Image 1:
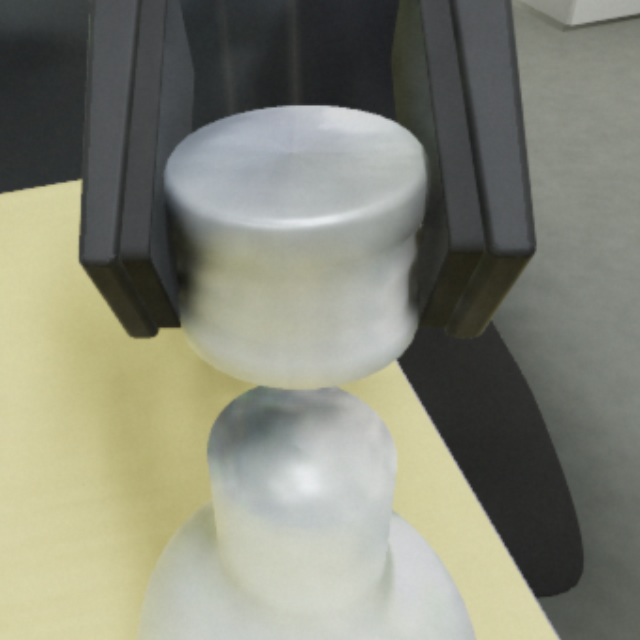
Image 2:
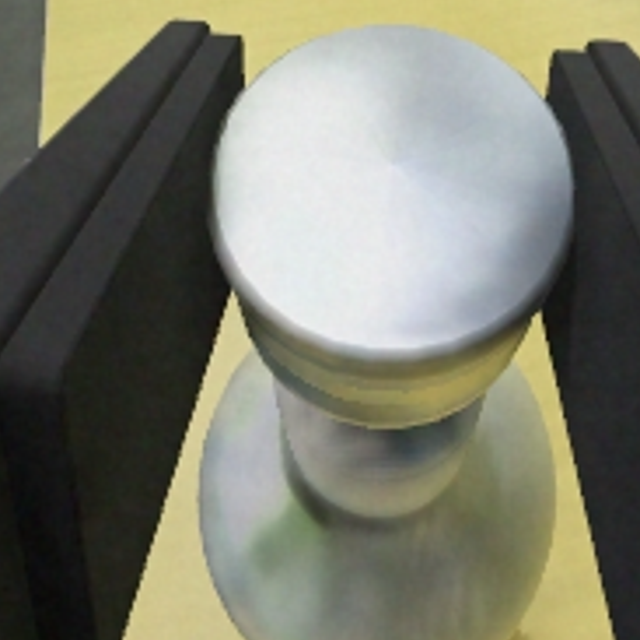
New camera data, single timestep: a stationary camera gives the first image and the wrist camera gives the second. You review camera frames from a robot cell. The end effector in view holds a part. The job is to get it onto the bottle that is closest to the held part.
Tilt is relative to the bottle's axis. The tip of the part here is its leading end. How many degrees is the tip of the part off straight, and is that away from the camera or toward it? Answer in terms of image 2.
4°, away from the camera
